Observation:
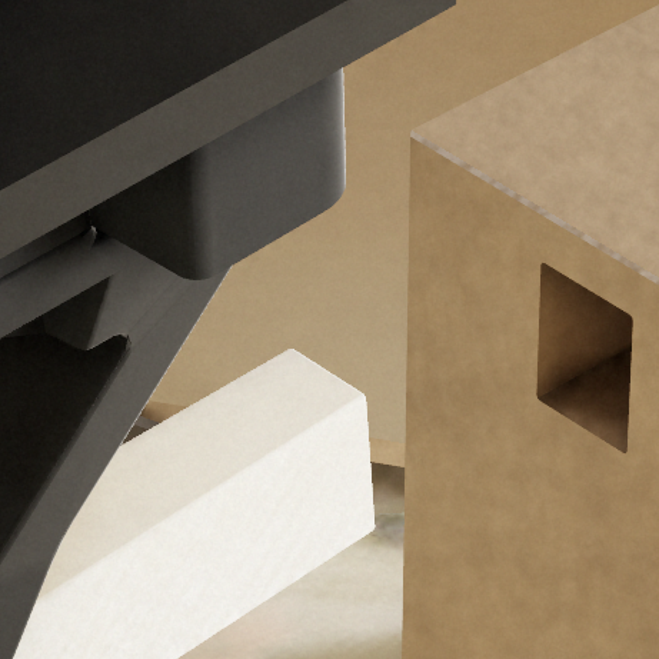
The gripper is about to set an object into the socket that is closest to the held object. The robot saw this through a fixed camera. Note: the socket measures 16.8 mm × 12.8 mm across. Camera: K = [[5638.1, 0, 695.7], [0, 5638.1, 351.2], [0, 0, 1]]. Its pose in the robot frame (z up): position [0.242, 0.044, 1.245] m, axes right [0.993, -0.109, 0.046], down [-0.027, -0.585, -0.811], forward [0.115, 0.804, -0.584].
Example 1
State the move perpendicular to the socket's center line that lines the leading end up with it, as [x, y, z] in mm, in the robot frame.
[1.3, -1.5, -4.9]
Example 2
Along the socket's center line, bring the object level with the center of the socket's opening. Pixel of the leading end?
[571, 308]
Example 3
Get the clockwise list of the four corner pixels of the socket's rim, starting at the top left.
[540, 260], [633, 316], [627, 455], [536, 398]
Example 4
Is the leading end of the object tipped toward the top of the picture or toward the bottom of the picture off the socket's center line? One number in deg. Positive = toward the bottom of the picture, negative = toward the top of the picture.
-2
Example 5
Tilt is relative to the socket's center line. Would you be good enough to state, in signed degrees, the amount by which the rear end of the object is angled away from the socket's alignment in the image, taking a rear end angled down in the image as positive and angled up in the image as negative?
+2°
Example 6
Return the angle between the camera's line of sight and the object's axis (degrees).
58°
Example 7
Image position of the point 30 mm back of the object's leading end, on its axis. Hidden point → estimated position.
[99, 579]
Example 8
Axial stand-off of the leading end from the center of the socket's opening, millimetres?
31.3 mm
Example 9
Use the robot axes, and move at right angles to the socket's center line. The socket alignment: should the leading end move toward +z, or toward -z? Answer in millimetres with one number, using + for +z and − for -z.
-4.9
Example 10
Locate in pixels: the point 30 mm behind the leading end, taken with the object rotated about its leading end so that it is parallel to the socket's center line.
[95, 567]
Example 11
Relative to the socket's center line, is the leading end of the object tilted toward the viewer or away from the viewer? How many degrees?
Toward, 1°
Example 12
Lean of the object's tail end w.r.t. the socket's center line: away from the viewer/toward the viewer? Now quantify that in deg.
Away, 1°
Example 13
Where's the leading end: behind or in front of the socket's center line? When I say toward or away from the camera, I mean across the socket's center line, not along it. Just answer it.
In front
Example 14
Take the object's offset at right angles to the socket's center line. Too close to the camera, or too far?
Too close.
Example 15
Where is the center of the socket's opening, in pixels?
[584, 358]
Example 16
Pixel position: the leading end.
[336, 436]
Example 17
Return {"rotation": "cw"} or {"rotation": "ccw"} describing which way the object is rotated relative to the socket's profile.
{"rotation": "ccw"}
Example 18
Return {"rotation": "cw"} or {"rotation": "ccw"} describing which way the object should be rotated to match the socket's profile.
{"rotation": "cw"}
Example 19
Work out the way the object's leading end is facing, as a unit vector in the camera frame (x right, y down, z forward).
[0.69, -0.43, 0.59]
